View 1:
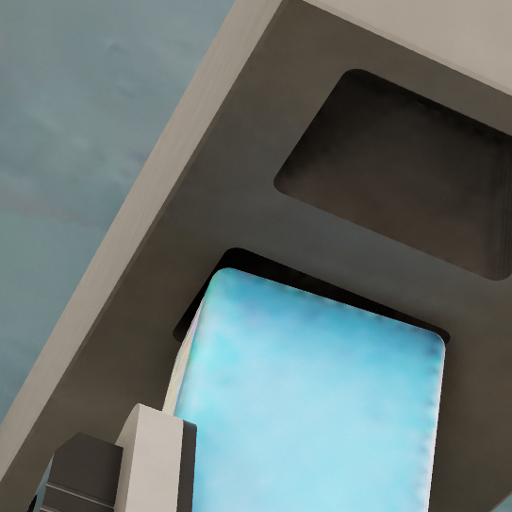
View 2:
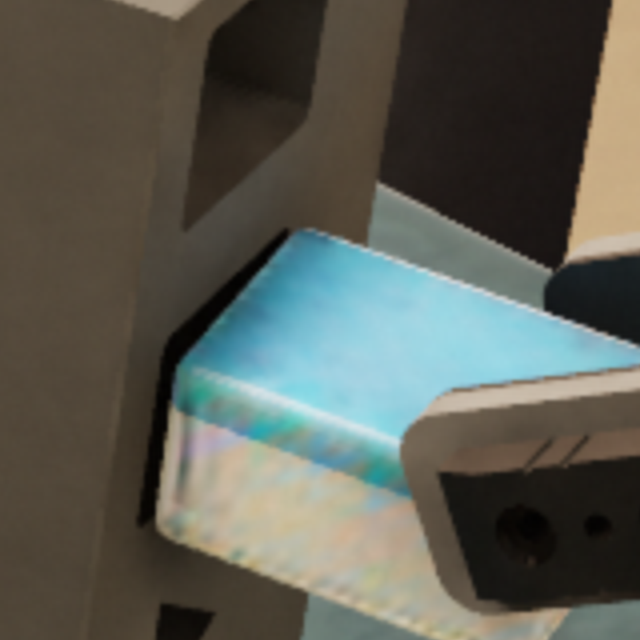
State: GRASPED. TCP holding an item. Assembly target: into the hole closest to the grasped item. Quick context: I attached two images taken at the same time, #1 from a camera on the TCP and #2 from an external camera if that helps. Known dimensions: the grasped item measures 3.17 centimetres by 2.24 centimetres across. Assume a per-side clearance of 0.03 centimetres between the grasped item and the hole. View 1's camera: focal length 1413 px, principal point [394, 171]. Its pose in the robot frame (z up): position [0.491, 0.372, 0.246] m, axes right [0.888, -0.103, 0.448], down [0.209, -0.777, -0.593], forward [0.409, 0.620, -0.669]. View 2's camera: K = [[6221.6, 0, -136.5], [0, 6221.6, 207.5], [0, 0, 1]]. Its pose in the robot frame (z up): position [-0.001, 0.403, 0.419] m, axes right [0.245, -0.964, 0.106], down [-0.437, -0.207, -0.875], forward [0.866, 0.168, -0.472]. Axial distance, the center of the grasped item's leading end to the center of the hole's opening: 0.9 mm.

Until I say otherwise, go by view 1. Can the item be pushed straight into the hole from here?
Not yet. Roll the item 6° clockwise, as seen from its tail end. Then guide it straight in.
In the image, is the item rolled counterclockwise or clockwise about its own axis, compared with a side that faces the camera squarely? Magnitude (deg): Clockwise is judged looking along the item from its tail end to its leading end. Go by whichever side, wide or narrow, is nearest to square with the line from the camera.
11° clockwise
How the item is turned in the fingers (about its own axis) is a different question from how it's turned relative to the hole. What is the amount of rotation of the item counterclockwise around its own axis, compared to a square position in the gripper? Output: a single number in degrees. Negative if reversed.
+6
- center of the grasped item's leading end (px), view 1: [310, 341]
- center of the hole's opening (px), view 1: [309, 336]
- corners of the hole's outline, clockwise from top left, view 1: [230, 243], [455, 334], [378, 417], [168, 338]
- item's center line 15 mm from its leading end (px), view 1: [292, 437]
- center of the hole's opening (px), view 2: [214, 376]
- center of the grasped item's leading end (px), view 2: [223, 375]
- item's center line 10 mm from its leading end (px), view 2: [310, 408]
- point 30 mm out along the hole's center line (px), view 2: [478, 467]
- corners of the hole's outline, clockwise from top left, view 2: [163, 341], [292, 221], [262, 408], [135, 534]
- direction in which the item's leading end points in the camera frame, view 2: [-0.88, -0.32, 0.35]
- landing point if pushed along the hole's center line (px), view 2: [215, 373]
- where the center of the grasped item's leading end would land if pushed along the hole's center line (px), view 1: [311, 335]
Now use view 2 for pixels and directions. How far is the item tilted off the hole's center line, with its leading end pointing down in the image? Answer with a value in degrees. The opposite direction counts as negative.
-1
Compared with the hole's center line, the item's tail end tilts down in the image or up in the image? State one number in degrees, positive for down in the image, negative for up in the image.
+1
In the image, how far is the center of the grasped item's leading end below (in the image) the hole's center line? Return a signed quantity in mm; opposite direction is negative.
0
